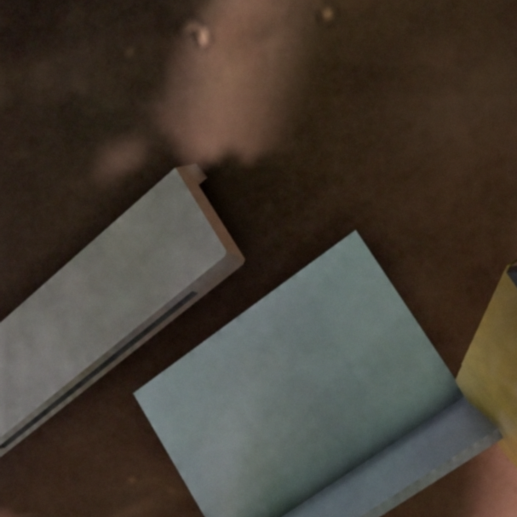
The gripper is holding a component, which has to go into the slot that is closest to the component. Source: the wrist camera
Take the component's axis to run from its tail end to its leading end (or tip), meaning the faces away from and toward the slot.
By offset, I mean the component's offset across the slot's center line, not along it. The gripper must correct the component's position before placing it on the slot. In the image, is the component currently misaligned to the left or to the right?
To the right
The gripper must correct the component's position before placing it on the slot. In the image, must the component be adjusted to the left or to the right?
To the left
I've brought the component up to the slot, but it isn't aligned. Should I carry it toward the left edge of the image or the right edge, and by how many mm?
The left edge, 31 mm
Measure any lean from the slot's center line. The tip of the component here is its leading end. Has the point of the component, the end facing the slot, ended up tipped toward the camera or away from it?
Toward the camera
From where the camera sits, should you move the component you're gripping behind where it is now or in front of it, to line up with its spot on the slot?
Behind
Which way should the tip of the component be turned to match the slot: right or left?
Right
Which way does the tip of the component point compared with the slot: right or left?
Left
